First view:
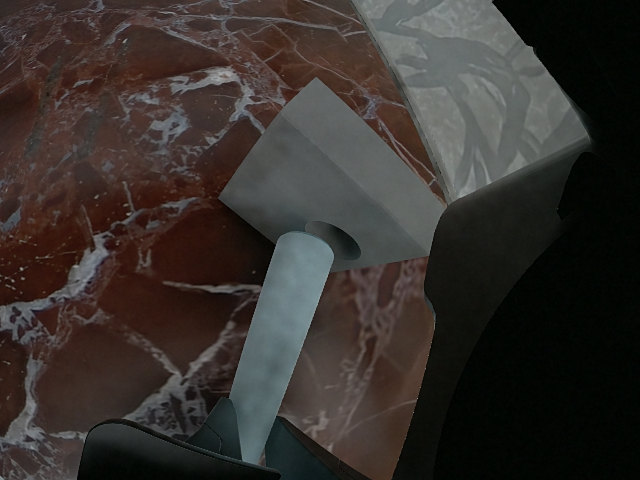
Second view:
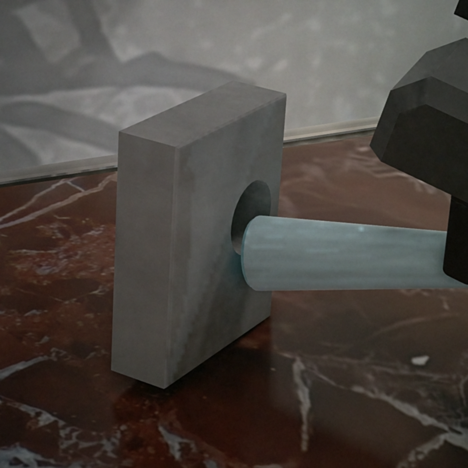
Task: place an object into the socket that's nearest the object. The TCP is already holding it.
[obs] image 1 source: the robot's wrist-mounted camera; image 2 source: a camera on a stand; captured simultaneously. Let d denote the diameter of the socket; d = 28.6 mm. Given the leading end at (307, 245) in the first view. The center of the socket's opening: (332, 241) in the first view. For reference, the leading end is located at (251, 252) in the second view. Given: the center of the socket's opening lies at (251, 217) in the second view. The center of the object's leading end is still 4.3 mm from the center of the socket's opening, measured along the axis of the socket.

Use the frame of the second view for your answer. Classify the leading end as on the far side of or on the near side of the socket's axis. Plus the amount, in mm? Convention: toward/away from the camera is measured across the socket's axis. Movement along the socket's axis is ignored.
near side, 0.3 mm
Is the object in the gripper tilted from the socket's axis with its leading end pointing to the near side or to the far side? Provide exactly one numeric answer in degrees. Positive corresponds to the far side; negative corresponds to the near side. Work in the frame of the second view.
-2
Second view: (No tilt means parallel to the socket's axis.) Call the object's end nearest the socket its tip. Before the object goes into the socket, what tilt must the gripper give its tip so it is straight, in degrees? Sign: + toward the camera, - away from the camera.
-2°
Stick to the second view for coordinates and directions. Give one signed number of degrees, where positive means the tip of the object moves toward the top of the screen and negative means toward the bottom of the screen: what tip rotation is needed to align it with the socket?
13
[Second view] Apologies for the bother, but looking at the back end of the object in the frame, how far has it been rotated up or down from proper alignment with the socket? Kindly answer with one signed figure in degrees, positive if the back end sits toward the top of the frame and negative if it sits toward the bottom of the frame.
+13°
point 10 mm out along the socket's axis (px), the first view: (322, 259)
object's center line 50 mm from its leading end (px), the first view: (273, 344)
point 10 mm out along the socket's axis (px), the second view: (274, 224)
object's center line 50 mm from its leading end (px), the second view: (380, 257)
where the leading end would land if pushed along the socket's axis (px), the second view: (241, 249)
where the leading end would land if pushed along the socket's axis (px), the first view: (311, 238)
